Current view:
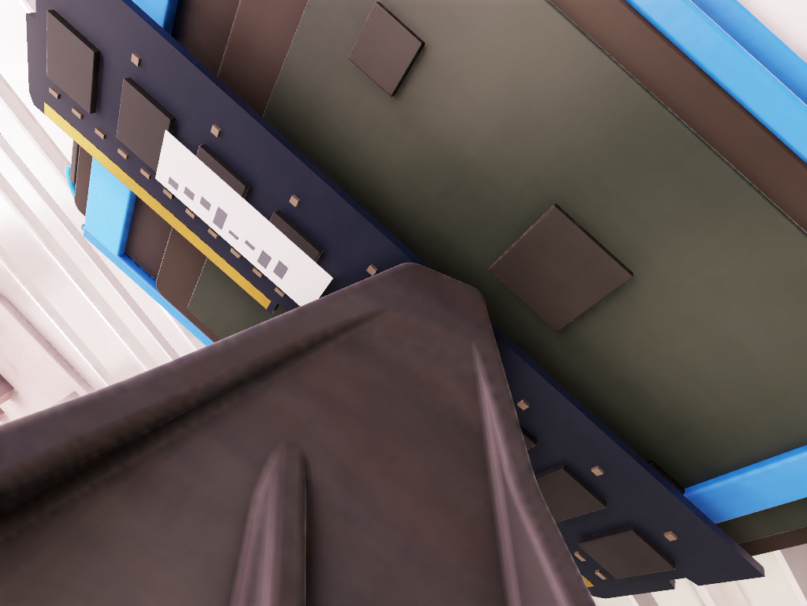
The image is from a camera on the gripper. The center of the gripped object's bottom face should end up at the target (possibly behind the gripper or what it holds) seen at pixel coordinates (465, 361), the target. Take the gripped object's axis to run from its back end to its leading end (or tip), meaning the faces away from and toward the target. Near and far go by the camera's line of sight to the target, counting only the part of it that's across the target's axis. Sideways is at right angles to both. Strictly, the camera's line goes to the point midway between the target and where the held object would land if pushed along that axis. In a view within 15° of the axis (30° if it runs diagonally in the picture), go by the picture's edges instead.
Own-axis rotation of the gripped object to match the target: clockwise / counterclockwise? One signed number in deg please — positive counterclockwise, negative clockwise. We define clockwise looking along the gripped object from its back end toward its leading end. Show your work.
Across its leading end, its midline runs from (42, 17) to (670, 575)
Matched to the target, that would run from (42, 25) to (676, 573)
So it's rolled about 1° clockwise
So: 1

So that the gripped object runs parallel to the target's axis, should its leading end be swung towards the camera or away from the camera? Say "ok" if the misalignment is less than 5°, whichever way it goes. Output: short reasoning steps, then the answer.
If it were straight, the gripped object would be seen about 43° from end-on
It's seen about 46° from end-on
Its back end leans 46 - 43 = 3° away from the camera, so its leading end points towards the camera
So: ok

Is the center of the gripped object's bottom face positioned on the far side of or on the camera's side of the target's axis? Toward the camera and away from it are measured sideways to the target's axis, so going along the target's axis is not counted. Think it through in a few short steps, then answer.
Leading end at (365, 304), target at (465, 361)
Gap along the axis ≈ 6.8 mm
Pushed straight on, it lands at (385, 285)
Its miss has a component of 10.8 px towards the camera
Scale that way ≈ 4.48 px/mm
Offset = 10.8 / 4.48 = 2.4 mm
So: camera's side

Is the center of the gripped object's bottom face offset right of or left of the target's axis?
left

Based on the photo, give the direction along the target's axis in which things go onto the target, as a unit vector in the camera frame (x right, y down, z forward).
[0.43, -0.48, 0.77]
